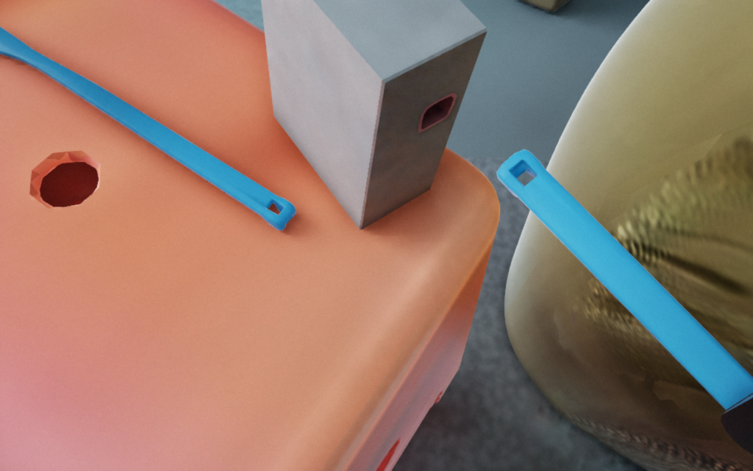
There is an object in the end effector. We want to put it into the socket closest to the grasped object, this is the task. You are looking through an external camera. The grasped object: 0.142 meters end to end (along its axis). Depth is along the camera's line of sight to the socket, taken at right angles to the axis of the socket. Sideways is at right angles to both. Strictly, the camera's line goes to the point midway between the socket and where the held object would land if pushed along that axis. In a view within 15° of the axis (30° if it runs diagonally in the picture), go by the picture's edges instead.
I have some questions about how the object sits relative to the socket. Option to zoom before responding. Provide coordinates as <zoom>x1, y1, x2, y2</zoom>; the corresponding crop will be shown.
<zoom>250, 0, 630, 380</zoom>
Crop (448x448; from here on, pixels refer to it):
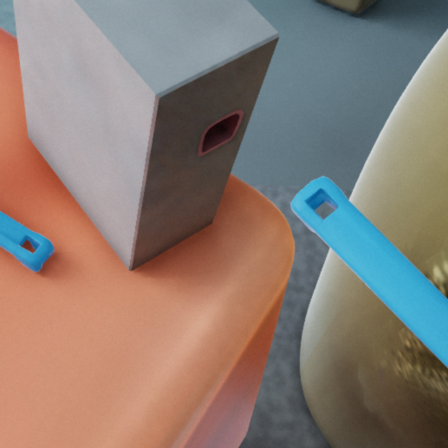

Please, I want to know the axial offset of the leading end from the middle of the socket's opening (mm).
24.6

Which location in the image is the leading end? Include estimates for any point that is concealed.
[304, 190]

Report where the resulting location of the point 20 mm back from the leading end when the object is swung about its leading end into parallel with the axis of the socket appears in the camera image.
[378, 271]

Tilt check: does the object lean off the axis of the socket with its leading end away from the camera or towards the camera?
Away

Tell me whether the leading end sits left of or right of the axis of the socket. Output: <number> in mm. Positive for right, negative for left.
+4.7

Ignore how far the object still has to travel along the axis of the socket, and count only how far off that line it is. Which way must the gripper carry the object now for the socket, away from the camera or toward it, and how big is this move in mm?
Away from the camera, 10.6 mm.

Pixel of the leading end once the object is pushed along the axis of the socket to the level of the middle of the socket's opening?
[223, 100]

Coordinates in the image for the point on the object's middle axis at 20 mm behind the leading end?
[379, 267]

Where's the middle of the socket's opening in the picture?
[220, 132]

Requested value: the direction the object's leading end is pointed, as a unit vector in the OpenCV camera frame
[-0.55, -0.72, 0.42]

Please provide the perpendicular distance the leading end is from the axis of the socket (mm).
11.6
